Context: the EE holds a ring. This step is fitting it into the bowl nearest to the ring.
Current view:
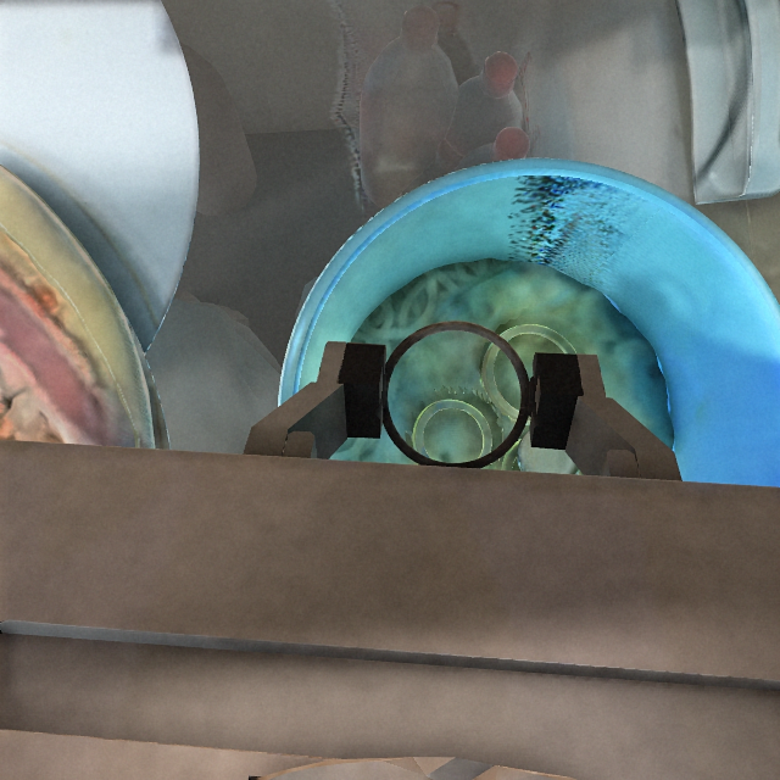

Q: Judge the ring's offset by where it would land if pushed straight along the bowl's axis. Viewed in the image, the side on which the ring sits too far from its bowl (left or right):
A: Left
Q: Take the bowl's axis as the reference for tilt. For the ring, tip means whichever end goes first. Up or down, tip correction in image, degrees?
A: Down 9°
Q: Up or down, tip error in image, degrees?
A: Up 9°
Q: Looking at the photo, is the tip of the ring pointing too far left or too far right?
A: It's pointing too far right.
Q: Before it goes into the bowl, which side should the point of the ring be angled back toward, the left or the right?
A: It should be angled back toward the left.
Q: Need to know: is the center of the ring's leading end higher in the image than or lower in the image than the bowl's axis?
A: higher
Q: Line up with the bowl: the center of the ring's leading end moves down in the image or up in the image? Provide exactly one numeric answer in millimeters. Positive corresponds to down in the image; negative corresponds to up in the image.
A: 1.3
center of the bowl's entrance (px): (548, 413)
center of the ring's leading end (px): (453, 396)
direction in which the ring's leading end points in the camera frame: [0.07, -0.04, 1.00]
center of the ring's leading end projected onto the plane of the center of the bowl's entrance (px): (438, 409)
